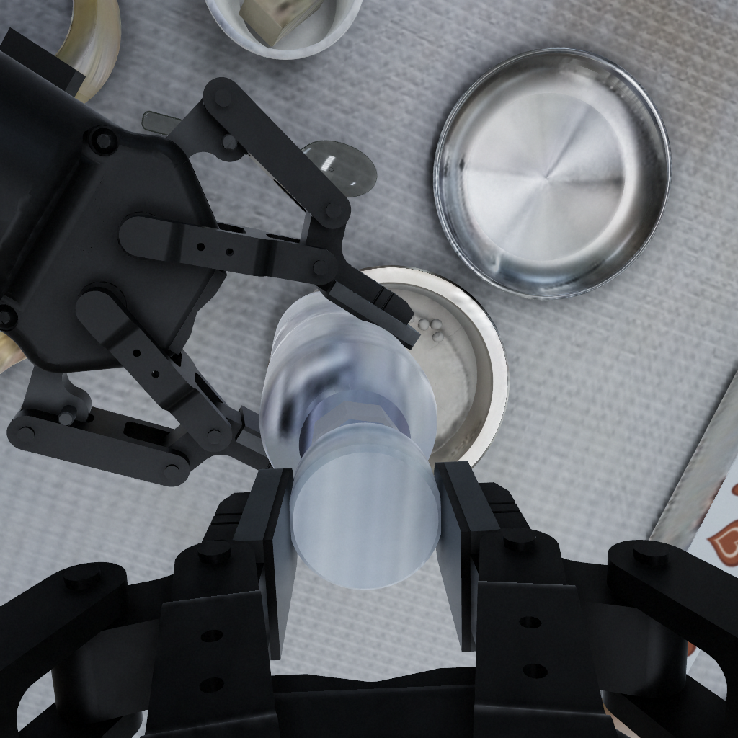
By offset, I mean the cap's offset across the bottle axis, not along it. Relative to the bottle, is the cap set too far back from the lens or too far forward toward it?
Too far forward toward the lens, 3 mm.
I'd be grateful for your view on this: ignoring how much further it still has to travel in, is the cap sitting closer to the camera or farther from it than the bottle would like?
closer
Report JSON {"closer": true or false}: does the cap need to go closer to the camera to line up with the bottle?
{"closer": false}
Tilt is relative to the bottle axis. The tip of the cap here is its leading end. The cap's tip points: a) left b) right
b
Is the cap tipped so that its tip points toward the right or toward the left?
Its tip points toward the right.
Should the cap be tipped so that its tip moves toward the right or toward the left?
Its tip should move toward the left.
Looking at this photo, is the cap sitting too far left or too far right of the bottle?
It's sitting too far left.
